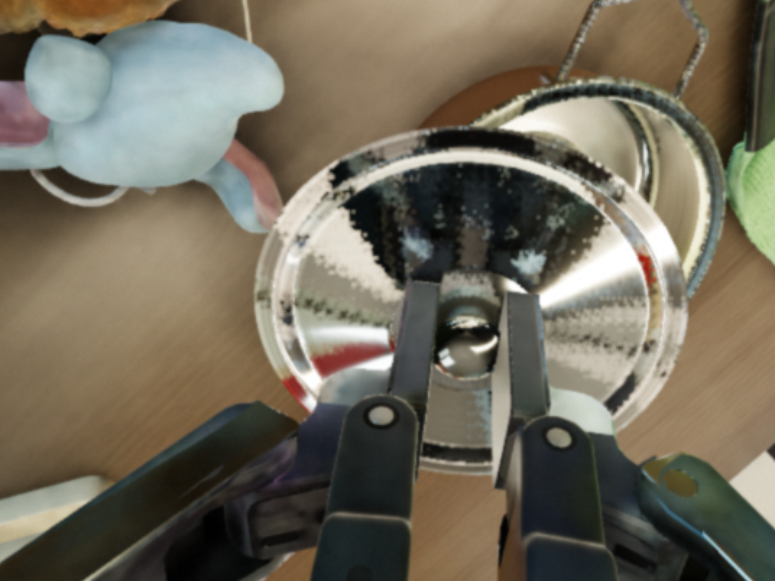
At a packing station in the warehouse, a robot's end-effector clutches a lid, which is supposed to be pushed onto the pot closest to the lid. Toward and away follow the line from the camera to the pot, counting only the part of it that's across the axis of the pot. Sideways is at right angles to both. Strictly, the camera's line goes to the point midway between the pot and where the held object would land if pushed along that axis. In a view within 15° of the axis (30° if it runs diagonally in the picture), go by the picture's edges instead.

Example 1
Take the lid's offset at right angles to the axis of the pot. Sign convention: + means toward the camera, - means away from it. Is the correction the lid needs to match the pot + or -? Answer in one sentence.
The correction is -.
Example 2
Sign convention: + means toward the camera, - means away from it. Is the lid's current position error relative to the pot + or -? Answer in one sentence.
The error is +.
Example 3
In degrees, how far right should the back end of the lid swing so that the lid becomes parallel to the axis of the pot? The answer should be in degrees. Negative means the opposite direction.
18
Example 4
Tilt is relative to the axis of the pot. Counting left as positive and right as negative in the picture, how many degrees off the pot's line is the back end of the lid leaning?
18°
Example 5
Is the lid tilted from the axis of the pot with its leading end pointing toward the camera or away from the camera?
Away
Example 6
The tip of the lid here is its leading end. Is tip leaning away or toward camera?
away
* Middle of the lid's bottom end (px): [468, 319]
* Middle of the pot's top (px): [564, 259]
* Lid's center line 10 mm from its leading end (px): [466, 347]
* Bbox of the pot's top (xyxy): [380, 78, 726, 403]
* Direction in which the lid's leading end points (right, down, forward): [0.05, -0.47, 0.88]
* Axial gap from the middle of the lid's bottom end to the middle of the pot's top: 16.9 mm
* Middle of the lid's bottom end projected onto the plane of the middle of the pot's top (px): [445, 278]
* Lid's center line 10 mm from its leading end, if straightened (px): [483, 346]
